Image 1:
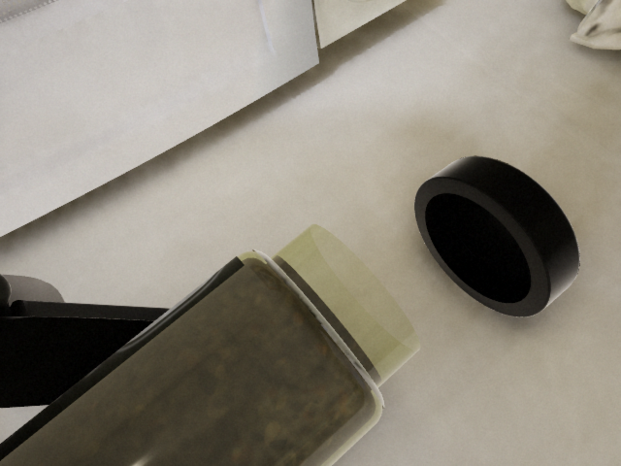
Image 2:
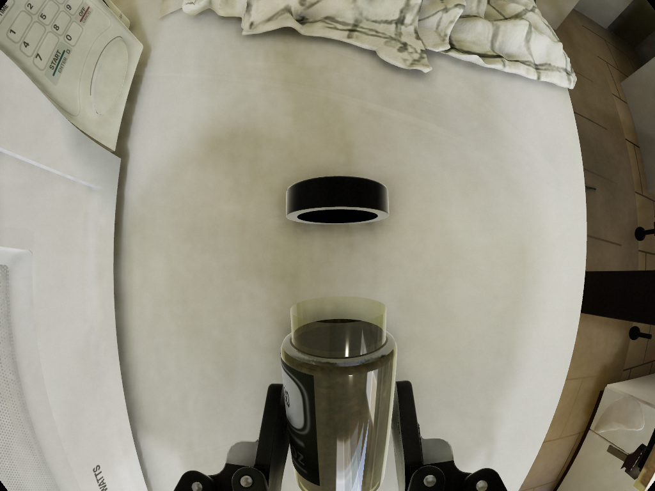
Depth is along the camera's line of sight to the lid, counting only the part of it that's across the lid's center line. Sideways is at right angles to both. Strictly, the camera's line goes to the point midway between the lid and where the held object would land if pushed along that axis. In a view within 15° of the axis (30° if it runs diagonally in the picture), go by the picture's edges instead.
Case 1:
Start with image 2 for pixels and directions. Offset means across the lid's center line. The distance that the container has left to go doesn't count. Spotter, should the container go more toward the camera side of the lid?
No
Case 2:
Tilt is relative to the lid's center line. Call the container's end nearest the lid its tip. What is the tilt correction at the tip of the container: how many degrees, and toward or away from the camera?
7° away from the camera
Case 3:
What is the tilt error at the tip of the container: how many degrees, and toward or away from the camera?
7° toward the camera
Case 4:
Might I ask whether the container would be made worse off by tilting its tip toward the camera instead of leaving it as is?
Yes
